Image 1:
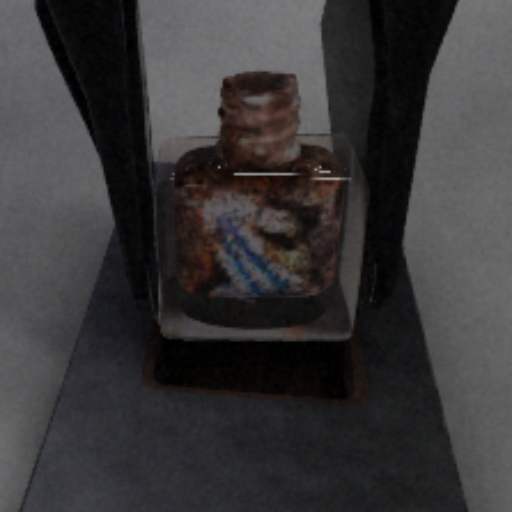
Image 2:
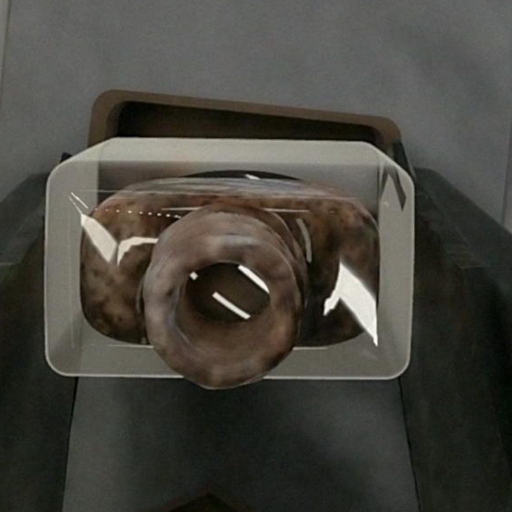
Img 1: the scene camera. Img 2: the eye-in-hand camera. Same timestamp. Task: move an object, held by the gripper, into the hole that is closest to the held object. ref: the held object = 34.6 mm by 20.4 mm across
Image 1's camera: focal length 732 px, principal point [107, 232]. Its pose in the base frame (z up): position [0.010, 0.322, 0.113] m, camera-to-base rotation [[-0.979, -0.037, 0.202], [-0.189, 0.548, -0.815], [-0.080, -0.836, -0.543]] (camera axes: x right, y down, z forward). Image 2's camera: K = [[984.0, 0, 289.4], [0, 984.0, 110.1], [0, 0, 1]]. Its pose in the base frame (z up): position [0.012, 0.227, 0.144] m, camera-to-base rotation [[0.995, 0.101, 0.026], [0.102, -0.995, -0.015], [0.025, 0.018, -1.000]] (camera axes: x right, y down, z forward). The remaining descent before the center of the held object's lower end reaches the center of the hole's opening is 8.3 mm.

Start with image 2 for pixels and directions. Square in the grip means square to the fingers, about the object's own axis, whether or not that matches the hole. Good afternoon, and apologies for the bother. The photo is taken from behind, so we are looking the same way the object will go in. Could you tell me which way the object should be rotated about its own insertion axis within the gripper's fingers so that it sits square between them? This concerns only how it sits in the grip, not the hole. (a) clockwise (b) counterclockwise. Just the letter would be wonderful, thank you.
b

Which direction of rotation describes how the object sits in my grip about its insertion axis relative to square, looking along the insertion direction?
Clockwise

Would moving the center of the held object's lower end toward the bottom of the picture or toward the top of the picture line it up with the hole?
up

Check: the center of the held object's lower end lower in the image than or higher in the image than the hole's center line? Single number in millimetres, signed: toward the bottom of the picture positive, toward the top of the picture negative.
2

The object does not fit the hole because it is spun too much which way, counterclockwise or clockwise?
counterclockwise

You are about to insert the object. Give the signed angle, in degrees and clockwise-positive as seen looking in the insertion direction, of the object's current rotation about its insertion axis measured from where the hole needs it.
-5°

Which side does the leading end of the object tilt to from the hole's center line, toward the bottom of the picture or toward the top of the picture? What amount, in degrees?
up, 2 degrees

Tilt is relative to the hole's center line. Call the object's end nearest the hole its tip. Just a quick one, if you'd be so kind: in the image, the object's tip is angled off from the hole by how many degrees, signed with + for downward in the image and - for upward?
-2°
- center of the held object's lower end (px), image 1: [252, 311]
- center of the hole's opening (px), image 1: [252, 349]
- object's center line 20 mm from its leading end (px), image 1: [255, 220]
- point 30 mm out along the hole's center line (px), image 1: [257, 219]
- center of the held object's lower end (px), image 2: [238, 219]
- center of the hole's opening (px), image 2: [239, 198]
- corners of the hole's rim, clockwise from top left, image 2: [108, 98], [387, 126], [370, 297], [91, 270]
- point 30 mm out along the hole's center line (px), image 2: [232, 230]
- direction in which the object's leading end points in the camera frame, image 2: [-0.02, -0.05, 1.00]
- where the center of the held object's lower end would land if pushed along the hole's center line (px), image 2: [240, 211]
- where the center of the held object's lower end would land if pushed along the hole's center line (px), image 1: [251, 343]
